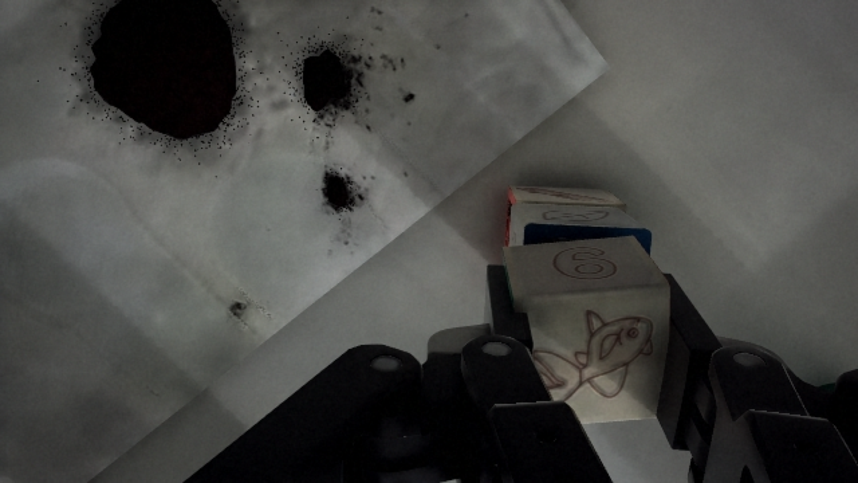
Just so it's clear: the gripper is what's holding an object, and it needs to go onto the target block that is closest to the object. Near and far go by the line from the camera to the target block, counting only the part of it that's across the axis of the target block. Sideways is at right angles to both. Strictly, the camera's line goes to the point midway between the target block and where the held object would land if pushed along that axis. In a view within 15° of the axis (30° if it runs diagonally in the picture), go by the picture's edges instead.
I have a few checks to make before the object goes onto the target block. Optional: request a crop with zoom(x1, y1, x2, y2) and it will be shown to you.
zoom(450, 140, 750, 440)
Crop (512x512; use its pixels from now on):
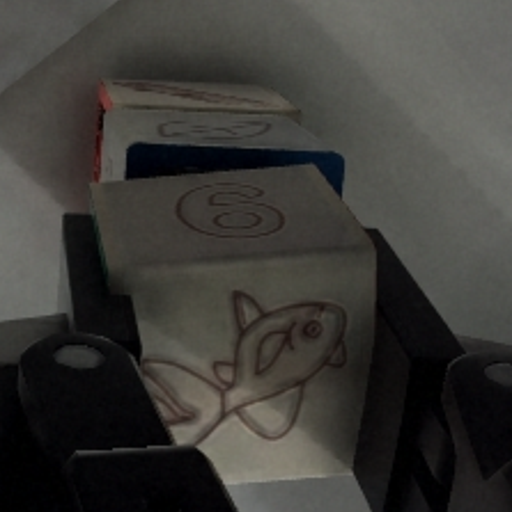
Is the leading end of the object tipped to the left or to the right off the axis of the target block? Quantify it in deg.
3° right
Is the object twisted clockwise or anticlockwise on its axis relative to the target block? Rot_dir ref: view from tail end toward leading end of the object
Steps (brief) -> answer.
Across its leading end, its midline runs from (94, 281) to (313, 263)
Matched to the target block, that would run from (94, 267) to (312, 277)
So it's rolled about 8° anticlockwise
=> Anticlockwise
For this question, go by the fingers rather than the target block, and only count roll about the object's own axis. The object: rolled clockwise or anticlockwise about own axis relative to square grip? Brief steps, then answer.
Across its leading end, its midline runs from (94, 281) to (313, 263)
Square in the fingers, that would run from (94, 268) to (312, 276)
So it's rolled about 8° anticlockwise
=> Anticlockwise
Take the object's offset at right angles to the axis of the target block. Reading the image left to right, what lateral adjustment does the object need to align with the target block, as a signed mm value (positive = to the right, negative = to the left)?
+4.4 mm
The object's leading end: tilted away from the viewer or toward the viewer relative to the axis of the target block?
Toward
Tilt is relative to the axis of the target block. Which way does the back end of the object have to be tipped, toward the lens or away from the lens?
Toward the lens
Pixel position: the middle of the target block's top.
(228, 251)
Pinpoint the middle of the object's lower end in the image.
(203, 272)
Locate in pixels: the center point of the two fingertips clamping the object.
(209, 290)
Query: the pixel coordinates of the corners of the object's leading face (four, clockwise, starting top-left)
(87, 180), (312, 161), (314, 360), (100, 377)
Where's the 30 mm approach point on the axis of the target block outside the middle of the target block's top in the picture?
(275, 323)
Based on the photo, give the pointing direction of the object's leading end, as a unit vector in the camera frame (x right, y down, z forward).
[0.01, -0.33, 0.94]
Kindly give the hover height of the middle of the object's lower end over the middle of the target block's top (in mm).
1.8
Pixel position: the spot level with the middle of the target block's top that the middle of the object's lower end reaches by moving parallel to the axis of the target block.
(201, 268)
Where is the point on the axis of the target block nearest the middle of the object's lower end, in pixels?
(230, 254)
